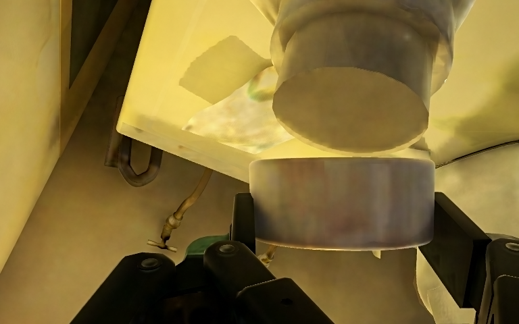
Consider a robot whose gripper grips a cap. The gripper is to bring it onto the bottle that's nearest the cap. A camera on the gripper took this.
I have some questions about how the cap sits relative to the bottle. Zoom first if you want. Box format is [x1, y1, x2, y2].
[180, 0, 480, 300]
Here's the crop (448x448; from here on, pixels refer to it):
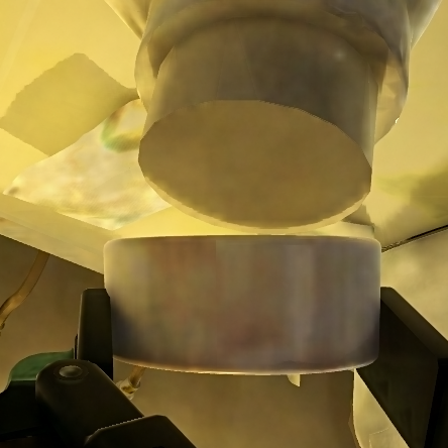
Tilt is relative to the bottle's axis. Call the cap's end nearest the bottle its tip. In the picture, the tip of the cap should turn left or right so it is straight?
right
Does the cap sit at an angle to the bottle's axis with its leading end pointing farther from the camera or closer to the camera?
Closer
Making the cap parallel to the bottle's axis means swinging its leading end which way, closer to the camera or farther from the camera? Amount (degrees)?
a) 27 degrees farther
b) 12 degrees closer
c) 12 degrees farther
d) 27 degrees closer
a
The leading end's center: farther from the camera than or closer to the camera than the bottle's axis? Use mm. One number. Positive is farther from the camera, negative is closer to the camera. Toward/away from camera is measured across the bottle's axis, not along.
0
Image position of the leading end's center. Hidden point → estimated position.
(237, 239)
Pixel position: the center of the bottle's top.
(249, 176)
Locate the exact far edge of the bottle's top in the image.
(240, 232)
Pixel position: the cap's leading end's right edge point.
(378, 238)
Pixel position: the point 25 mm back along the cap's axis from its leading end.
(238, 348)
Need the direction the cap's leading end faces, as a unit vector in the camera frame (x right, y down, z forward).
[0.00, -1.00, 0.03]
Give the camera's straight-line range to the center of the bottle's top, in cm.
17.2 cm
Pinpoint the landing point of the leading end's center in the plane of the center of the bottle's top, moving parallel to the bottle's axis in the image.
(248, 177)
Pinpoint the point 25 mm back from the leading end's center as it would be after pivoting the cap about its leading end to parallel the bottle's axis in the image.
(220, 340)
